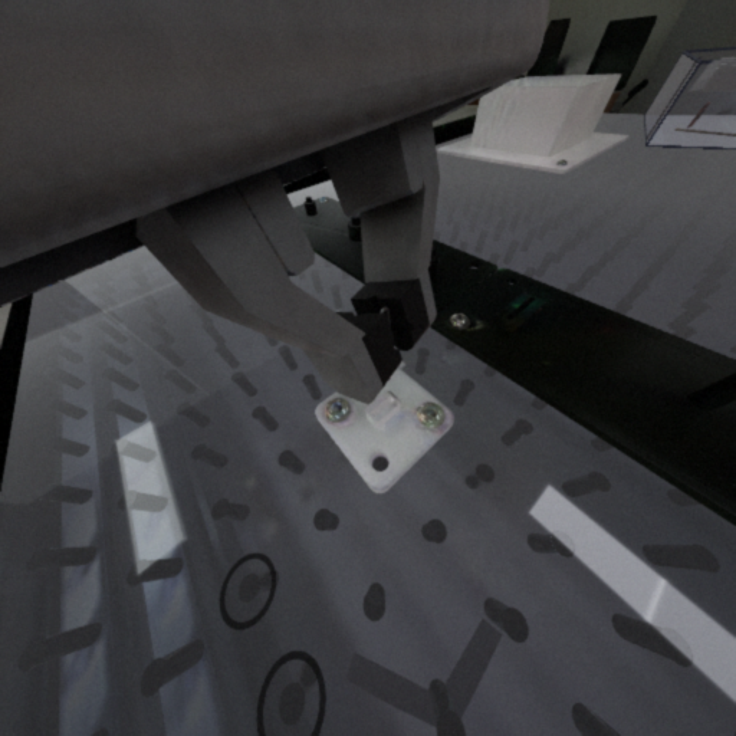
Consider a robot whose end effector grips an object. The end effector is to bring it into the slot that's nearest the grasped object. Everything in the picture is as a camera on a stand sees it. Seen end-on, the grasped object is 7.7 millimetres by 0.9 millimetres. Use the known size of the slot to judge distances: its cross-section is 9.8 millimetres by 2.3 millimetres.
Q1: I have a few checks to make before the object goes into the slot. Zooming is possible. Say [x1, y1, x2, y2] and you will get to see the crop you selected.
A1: [320, 320, 470, 470]
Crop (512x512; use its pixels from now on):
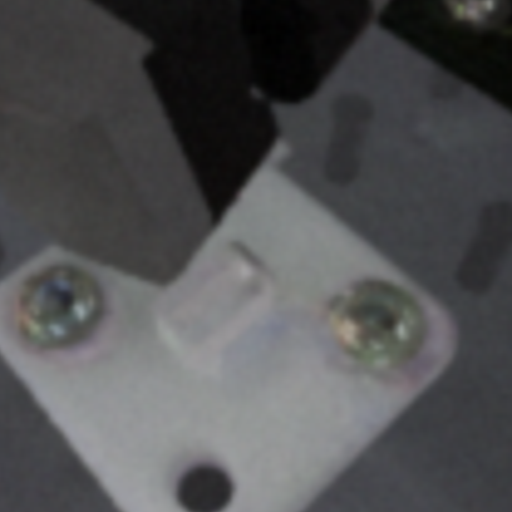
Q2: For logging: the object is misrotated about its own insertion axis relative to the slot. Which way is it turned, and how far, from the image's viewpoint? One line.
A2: counterclockwise 22 degrees
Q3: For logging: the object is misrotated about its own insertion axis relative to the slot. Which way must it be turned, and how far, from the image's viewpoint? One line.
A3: clockwise 22 degrees
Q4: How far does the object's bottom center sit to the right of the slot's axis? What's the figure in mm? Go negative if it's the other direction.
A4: 1
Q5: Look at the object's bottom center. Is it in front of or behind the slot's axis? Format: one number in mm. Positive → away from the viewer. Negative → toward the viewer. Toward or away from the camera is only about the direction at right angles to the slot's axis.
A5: 7
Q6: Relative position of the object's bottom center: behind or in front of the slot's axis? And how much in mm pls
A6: Behind, 7 mm
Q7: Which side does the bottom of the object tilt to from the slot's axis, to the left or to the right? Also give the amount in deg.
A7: Can't tell exactly from this view: somewhere between 6 degrees left and 28 degrees right. I'd look again from closer, or from another side.
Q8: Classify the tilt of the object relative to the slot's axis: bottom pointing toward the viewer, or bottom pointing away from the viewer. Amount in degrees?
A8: Unclear from this view: probably between 12 degrees toward and 23 degrees away. A closer look or another angle would help.
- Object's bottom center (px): (220, 218)
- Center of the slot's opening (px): (213, 291)
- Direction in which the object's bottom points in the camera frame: [0.07, 0.60, 0.80]
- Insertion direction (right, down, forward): [0.07, 0.59, 0.80]
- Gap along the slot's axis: 4 mm
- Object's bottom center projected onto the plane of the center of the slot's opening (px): (220, 237)
